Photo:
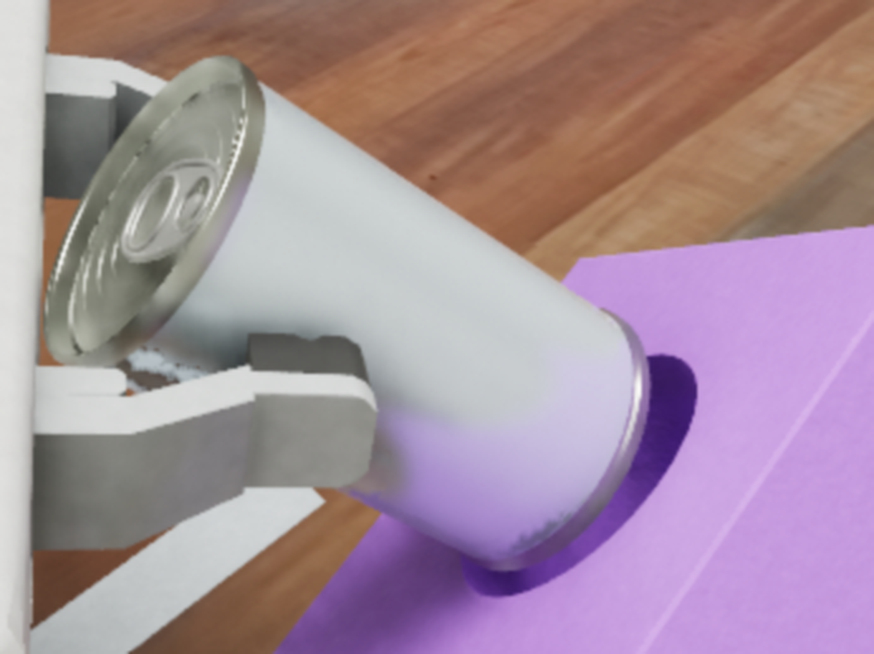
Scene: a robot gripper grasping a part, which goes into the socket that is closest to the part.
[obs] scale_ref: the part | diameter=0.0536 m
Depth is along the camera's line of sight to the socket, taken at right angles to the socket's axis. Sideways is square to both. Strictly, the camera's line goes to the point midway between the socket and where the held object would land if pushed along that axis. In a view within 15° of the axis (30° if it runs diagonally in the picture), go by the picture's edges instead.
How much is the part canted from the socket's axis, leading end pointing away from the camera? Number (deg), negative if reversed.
13
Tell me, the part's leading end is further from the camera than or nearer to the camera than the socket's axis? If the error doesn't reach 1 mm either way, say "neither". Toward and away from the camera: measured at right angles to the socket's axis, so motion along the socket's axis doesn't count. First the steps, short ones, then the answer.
Leading end at (545, 439), socket at (575, 471)
Gap along the axis ≈ 7.9 mm
Pushed straight in, it lands at (572, 465)
Its miss has a component of 5.7 px further from the camera
Scale that way ≈ 2.21 px/mm
Offset = 5.7 / 2.21 = 2.6 mm
Final answer: Further
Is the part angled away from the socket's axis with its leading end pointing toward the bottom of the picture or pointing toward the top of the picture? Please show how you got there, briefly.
Leading end at (545, 439)
50 mm back along its center line: (336, 318)
If it were straight, that would be at (356, 256)
The difference has a component of 57.4 px toward the bottom of the picture
At about 5.84 px/mm, that's 57.4 / 5.84 = 9.8 mm
Its tail end leans asin(9.8 / 50) = 11° that way, so its leading end points toward the top of the picture
Final answer: Up
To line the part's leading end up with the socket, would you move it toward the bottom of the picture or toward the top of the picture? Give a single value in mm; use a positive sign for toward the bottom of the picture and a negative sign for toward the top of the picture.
0.6
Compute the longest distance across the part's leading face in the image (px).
285
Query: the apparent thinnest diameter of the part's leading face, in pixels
167
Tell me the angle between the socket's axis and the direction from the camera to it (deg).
65
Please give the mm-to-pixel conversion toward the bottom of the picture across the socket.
5.3
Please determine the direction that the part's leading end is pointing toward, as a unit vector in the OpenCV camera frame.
[0.68, 0.40, 0.61]
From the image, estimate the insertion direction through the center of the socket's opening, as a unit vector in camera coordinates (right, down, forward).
[0.65, 0.64, 0.42]
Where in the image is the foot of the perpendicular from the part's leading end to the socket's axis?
(547, 444)
